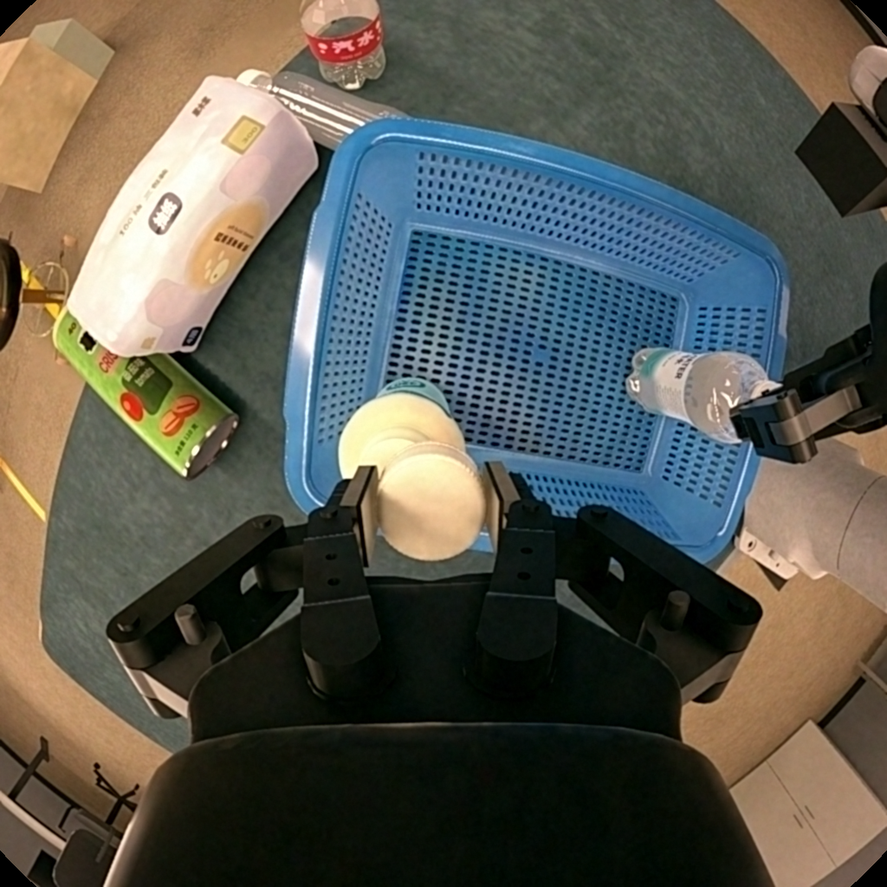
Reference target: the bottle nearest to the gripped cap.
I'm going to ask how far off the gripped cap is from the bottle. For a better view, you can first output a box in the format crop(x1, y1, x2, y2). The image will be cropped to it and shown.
crop(330, 340, 550, 560)
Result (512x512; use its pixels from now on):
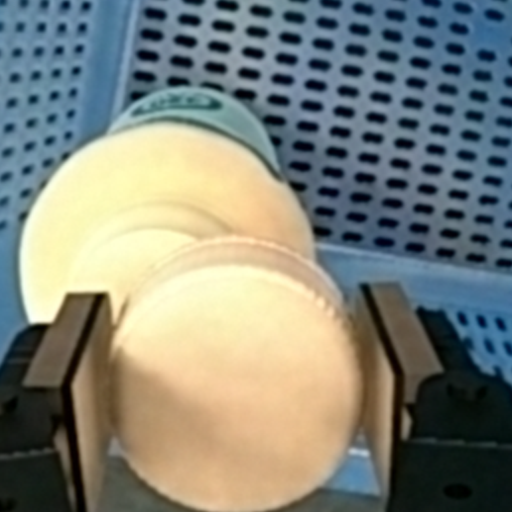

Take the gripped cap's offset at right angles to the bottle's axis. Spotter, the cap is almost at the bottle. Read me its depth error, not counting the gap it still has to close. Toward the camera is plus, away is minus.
+2.8 mm

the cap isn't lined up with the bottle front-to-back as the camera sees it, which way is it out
forward, toward the camera

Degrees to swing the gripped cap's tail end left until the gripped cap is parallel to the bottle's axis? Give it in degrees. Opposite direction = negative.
-1

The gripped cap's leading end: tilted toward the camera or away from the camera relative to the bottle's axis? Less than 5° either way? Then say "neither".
neither

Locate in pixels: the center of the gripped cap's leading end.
(235, 353)

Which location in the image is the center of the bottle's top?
(157, 321)

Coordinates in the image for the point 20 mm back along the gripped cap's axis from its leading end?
(235, 397)

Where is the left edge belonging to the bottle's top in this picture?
(64, 312)

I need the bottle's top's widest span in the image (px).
187 px

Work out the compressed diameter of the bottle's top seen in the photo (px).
175 px

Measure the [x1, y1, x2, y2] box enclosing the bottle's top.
[65, 231, 250, 407]

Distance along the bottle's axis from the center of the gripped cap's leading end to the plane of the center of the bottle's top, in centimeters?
2.05 cm

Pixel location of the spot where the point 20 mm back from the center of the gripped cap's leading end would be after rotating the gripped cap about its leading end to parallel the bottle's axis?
(236, 402)

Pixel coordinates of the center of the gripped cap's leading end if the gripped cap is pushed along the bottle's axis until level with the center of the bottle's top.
(233, 314)
